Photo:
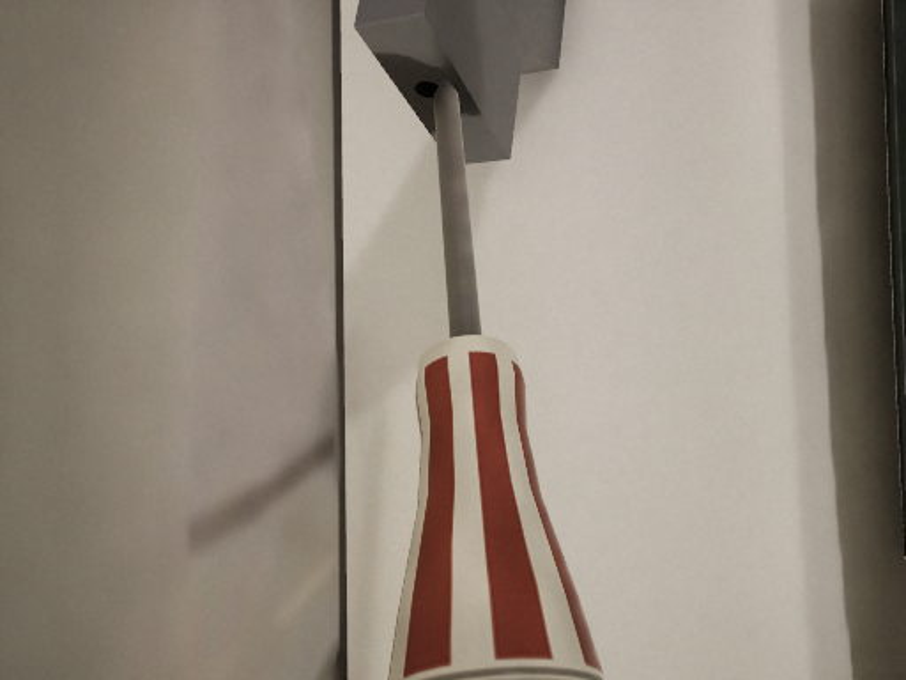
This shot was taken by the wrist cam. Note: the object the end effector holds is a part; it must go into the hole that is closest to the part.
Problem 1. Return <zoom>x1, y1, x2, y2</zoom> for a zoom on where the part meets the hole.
<zoom>330, 10, 550, 230</zoom>
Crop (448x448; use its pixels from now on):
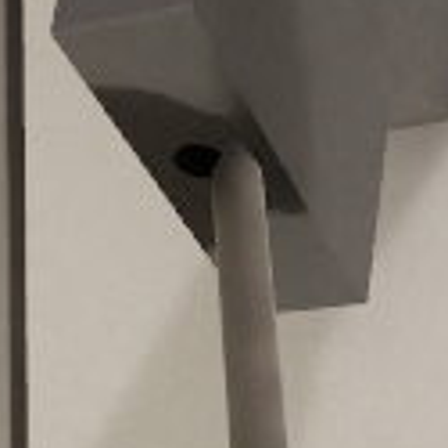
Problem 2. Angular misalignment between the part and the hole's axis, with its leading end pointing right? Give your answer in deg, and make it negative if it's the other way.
-8
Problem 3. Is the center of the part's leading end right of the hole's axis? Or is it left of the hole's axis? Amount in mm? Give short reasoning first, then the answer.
Leading end at x=233, y=137, hole at x=199, y=161
Gap along the axis ≈ 0.7 mm
Pushed straight in, it lands at x=234, y=132
Its miss has a component of 29.2 px right
Scale that way ≈ 8.8 px/mm
Offset = 29.2 / 8.8 = 3.3 mm
Final answer: 3.3 mm right
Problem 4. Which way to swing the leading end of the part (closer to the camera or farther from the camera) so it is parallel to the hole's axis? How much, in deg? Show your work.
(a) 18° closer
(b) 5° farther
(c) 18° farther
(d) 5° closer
If it were straight, the part would be seen about 54° from end-on
It's seen about 36° from end-on
Its back end leans 54 - 36 = 18° closer to the camera, so its leading end points farther from the camera
Final answer: a
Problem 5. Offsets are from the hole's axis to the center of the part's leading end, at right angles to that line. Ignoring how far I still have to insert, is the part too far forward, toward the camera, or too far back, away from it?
It's too far forward.
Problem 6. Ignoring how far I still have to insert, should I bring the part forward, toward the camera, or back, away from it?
I should bring it back.
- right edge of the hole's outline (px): x=226, y=166
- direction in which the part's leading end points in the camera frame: [-0.05, -0.81, 0.59]
